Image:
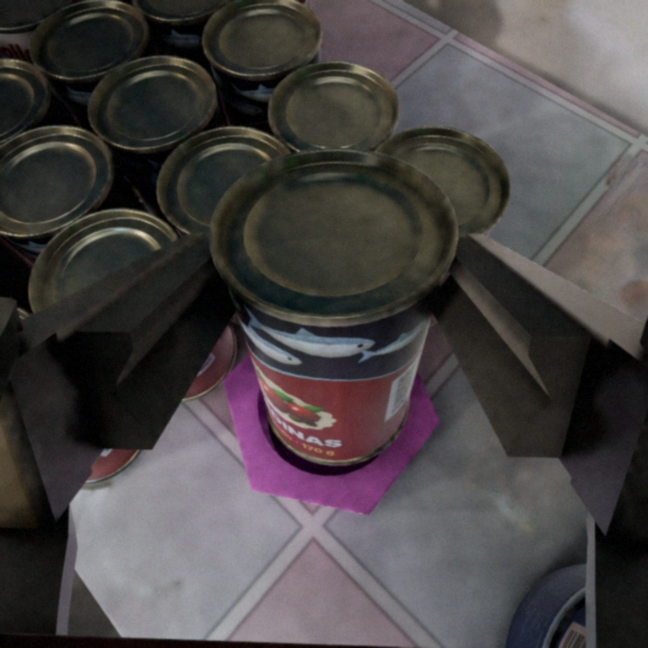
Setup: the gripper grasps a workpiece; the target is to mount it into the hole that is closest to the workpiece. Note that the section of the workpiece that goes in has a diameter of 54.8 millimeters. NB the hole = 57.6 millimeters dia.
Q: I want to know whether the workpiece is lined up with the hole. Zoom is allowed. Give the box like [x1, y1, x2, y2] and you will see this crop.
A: [150, 160, 520, 530]
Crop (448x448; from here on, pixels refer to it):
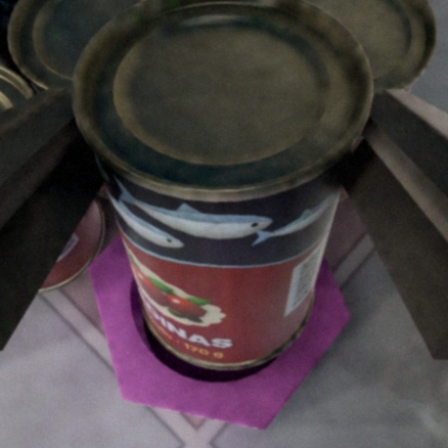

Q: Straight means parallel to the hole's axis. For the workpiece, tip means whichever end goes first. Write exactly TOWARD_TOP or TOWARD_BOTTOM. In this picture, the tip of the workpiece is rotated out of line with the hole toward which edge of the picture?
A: TOWARD_BOTTOM

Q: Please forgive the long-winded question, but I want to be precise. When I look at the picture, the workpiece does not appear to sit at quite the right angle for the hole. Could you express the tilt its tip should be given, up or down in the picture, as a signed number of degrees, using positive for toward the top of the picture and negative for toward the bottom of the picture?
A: +12°

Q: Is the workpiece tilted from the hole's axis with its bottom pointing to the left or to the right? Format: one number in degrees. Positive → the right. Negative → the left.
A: +1

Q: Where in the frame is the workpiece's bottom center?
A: (226, 284)

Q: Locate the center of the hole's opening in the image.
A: (216, 291)

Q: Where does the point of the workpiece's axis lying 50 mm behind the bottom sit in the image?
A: (224, 191)

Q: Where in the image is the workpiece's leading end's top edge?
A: (225, 212)

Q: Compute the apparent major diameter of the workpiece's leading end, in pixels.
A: 174 px

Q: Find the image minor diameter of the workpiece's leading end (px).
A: 158 px

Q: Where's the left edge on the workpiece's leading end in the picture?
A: (139, 285)

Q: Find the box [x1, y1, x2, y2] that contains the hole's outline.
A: [130, 210, 303, 382]

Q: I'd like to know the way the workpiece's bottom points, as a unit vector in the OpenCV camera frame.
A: [0.03, 0.58, 0.82]

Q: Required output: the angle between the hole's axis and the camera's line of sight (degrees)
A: 13°

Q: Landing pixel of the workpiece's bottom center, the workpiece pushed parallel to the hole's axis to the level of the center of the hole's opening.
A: (225, 291)

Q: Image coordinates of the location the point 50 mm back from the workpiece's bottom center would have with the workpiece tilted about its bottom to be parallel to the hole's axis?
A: (229, 232)
